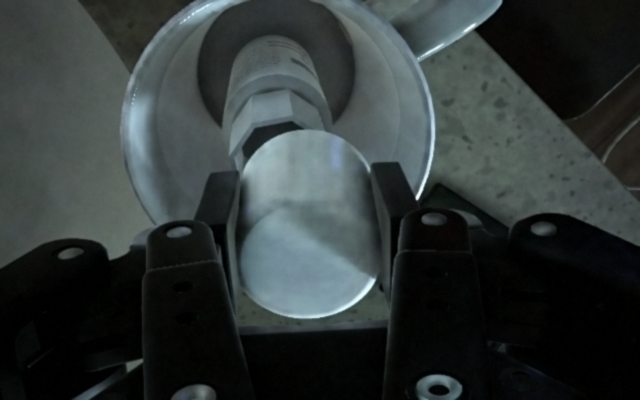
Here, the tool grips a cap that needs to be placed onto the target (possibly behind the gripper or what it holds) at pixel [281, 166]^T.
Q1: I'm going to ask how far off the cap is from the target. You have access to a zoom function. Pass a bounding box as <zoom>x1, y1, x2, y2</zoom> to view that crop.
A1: <zoom>170, 110, 430, 370</zoom>
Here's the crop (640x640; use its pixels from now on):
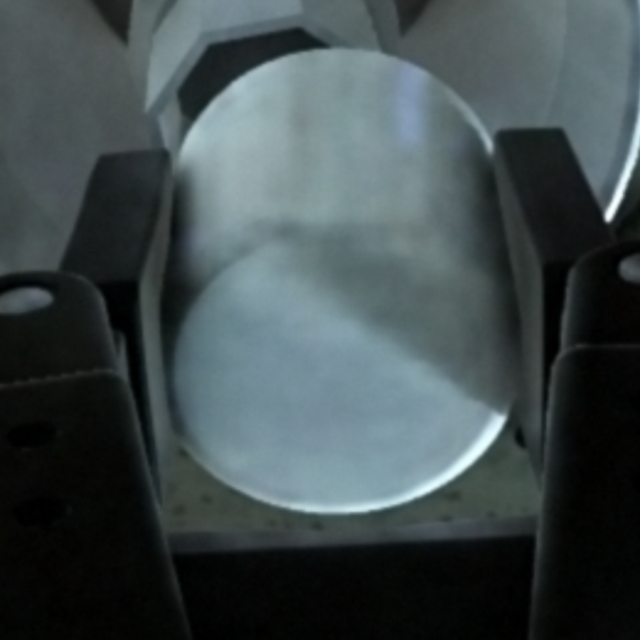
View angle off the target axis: 19°
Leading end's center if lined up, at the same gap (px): (279, 171)
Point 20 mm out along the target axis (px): (283, 203)
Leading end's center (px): (337, 192)
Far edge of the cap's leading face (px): (359, 328)
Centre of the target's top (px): (275, 138)
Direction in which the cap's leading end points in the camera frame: [-0.03, -0.48, 0.88]
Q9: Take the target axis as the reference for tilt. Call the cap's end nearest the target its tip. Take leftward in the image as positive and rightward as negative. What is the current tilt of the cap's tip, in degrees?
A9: -4°
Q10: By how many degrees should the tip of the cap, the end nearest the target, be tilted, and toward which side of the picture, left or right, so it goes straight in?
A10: 4° to the left
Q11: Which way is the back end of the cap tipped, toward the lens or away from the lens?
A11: Away from the lens
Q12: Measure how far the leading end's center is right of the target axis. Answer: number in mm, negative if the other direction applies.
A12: 5.6
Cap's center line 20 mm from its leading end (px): (339, 289)
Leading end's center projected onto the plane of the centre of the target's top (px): (330, 158)
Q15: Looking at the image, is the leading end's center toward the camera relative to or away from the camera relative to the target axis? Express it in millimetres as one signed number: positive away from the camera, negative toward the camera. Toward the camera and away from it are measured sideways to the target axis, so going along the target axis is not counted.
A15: 3.3
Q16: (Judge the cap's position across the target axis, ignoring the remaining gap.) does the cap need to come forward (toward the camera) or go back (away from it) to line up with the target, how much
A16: forward, 3.3 mm
